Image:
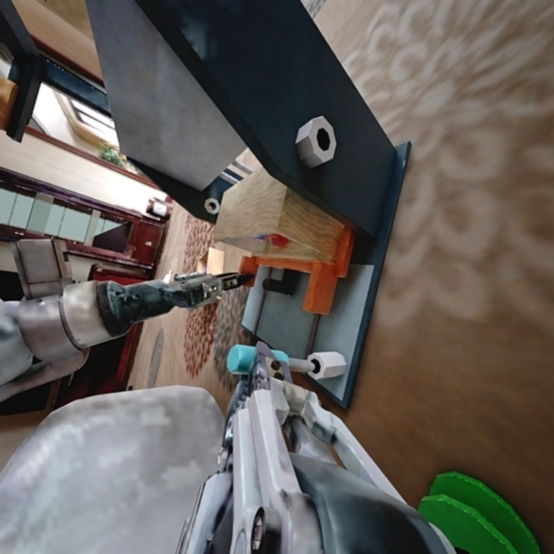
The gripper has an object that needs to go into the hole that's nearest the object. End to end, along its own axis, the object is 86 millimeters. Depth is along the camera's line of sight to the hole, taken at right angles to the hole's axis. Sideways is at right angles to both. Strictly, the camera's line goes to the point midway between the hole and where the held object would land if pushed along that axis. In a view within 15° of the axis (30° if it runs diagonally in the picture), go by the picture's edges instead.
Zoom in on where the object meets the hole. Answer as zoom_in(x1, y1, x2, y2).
zoom_in(260, 310, 360, 410)
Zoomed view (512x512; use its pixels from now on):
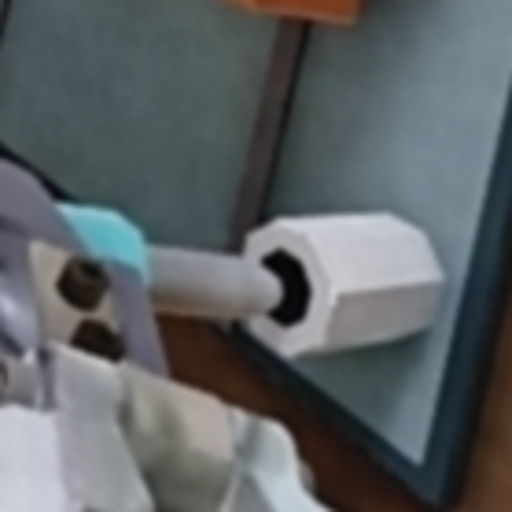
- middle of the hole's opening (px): [283, 287]
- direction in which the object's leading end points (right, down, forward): [0.75, 0.34, 0.57]
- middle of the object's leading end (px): [271, 291]
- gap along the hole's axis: 5 mm
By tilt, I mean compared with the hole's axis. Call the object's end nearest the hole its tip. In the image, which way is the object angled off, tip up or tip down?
Tip down
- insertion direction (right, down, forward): [0.78, 0.21, 0.60]
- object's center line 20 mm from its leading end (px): [198, 283]
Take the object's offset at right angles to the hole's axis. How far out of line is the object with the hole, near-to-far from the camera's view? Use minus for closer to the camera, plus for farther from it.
-2 mm
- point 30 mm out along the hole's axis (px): [168, 301]
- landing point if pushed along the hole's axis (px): [290, 289]
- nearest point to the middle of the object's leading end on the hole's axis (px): [264, 289]
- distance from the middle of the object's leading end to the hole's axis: 2 mm
